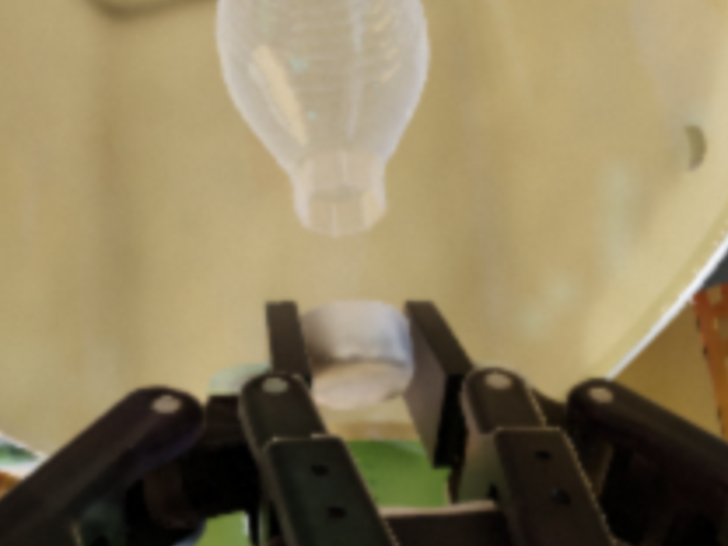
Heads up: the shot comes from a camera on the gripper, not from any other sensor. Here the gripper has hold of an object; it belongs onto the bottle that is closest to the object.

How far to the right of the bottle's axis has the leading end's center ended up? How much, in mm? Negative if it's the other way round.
-0.3
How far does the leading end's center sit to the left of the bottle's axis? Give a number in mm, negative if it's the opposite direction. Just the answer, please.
0.3
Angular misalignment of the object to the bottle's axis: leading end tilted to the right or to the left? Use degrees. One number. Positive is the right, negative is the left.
-1
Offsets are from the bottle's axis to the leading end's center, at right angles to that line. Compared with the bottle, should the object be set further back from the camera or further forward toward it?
Further forward
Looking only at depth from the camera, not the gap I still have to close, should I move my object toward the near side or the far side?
Toward the near side.
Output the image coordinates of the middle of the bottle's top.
(340, 209)
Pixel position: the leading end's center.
(348, 329)
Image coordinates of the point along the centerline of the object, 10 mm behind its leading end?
(352, 368)
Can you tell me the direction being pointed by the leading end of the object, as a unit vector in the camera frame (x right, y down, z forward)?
[0.00, -0.84, 0.54]
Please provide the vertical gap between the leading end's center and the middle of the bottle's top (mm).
31.5
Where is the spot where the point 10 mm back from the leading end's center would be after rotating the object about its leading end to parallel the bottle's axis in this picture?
(351, 369)
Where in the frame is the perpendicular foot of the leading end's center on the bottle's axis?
(349, 321)
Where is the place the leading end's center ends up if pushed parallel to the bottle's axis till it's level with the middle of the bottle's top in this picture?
(340, 218)
